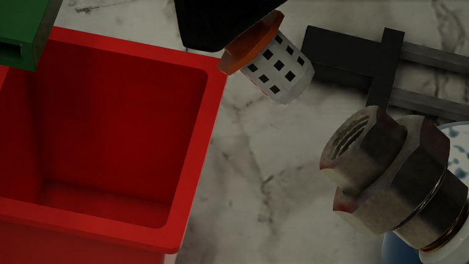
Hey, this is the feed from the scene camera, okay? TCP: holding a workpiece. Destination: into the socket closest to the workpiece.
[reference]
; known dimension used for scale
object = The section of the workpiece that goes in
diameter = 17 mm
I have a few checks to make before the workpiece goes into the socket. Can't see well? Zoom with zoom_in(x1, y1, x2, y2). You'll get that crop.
zoom_in(240, 0, 430, 190)
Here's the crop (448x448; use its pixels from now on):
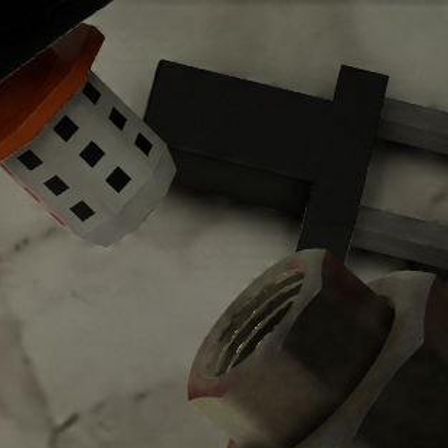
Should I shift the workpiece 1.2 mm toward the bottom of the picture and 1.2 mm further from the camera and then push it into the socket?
Not yet. That move goes the wrong way. Tilt the workpiece's back end 3 degrees toward the bottom of the picture, pivoting on its leading end. Shift the workpiece 1.2 mm toward the bottom of the picture and 1.2 mm nearer to the camera. Then guide it straight in.
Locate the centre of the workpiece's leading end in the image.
[136, 207]
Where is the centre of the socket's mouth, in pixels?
[251, 320]
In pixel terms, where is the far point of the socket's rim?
[235, 306]
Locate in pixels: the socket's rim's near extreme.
[267, 334]
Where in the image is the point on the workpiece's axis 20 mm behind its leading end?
[33, 106]
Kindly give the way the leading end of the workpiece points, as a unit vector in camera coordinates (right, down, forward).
[0.70, 0.66, 0.28]
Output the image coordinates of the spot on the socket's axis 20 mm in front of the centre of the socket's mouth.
[144, 226]
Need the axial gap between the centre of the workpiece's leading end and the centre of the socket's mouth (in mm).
22.3 mm
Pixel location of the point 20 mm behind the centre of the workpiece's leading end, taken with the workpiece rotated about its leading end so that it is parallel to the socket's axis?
[27, 111]
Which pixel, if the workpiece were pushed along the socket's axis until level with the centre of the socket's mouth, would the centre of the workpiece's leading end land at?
[255, 312]
